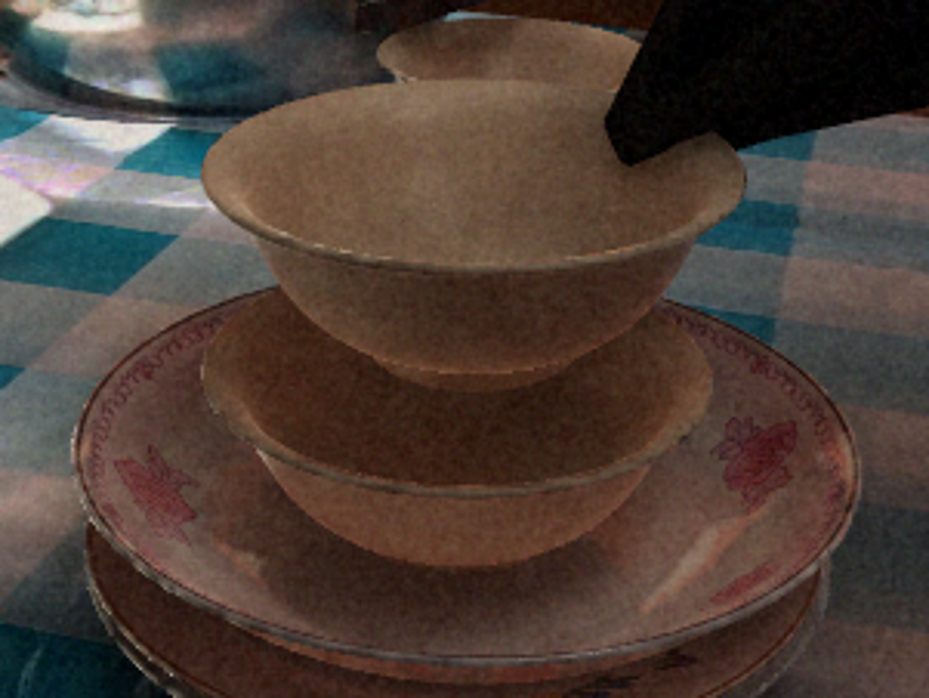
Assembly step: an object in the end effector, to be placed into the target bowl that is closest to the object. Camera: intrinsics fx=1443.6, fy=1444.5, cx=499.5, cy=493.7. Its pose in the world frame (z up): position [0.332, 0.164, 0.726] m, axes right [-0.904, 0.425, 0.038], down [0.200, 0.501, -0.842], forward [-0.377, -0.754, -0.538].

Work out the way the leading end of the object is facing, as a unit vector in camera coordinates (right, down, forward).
[-0.01, 0.84, 0.54]

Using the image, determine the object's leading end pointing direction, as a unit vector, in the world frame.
[-0.02, 0.01, -1.00]

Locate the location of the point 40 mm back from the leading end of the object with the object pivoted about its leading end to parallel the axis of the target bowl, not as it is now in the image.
(479, 173)

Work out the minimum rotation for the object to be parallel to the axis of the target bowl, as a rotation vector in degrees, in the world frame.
[-1, -1, 0]

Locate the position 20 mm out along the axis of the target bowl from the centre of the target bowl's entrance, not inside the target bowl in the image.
(463, 278)

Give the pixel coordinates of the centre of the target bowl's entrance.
(461, 359)

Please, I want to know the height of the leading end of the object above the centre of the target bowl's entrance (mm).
2.9 mm

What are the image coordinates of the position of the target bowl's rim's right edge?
(695, 366)

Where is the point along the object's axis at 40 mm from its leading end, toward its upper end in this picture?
(474, 173)

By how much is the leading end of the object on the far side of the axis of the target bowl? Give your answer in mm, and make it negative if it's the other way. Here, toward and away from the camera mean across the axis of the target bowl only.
3.5

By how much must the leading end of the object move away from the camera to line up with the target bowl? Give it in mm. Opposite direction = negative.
-3.5

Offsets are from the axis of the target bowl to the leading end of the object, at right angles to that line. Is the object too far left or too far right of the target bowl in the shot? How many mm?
Right, 2.8 mm

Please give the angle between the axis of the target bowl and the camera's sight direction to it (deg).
63°

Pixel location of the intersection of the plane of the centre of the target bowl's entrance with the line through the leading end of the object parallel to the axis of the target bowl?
(473, 352)

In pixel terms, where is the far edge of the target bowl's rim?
(464, 264)

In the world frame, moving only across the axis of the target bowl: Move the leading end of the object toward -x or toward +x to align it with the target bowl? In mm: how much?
+x, 4.0 mm

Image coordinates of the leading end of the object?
(473, 341)

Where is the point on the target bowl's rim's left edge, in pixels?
(225, 351)

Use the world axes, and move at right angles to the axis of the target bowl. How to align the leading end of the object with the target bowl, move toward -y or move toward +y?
+y
